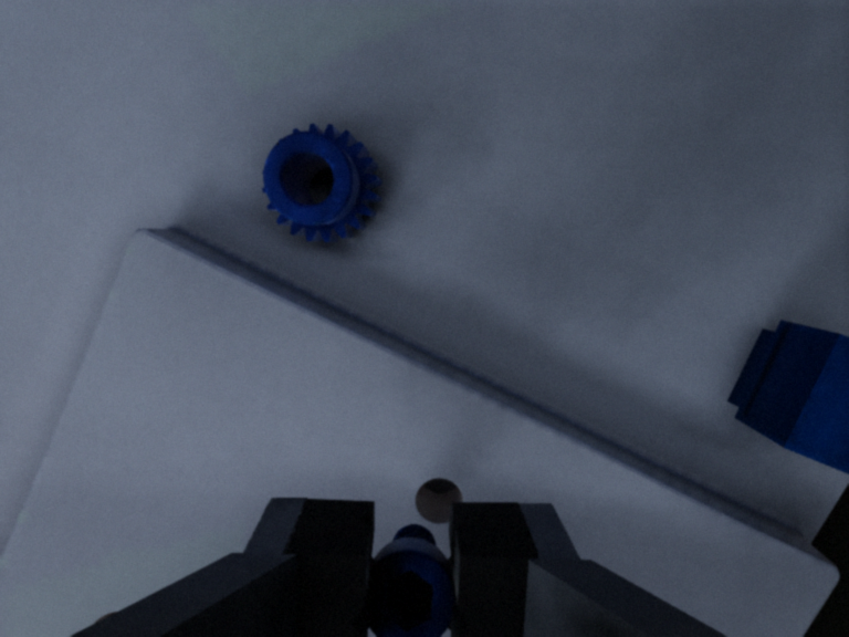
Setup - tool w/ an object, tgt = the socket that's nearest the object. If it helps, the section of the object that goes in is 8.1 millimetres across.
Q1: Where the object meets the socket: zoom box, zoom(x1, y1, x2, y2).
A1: zoom(270, 367, 540, 637)
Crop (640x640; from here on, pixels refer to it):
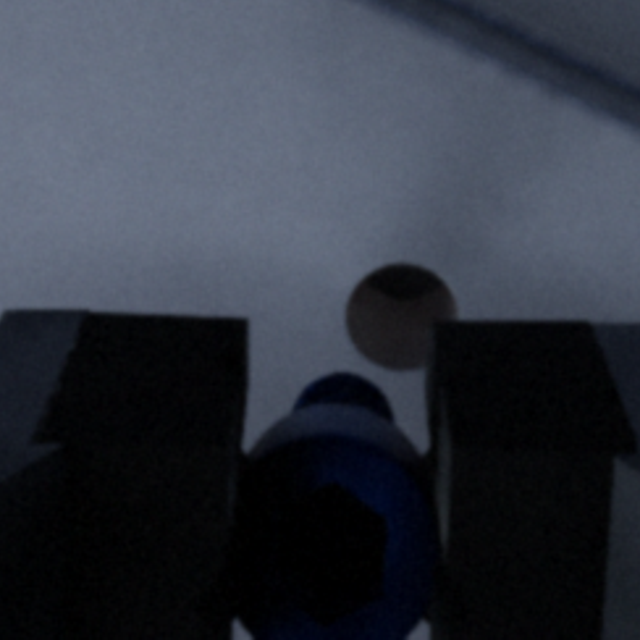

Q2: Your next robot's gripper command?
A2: Tilt the object's tail end 15° away from the camera, pivoting on its leading end. Shift the object 4.0 mm right and 3.9 mm towards the camera. Then push it straight in.

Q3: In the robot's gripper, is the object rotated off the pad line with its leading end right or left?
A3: Right
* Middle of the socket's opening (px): (402, 317)
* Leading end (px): (342, 426)
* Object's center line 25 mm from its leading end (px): (332, 533)
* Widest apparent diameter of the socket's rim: 110 px
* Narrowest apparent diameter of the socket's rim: 104 px
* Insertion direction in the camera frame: [0.04, -0.13, 0.99]
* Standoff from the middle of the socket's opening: 11.1 mm
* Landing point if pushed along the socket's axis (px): (350, 358)
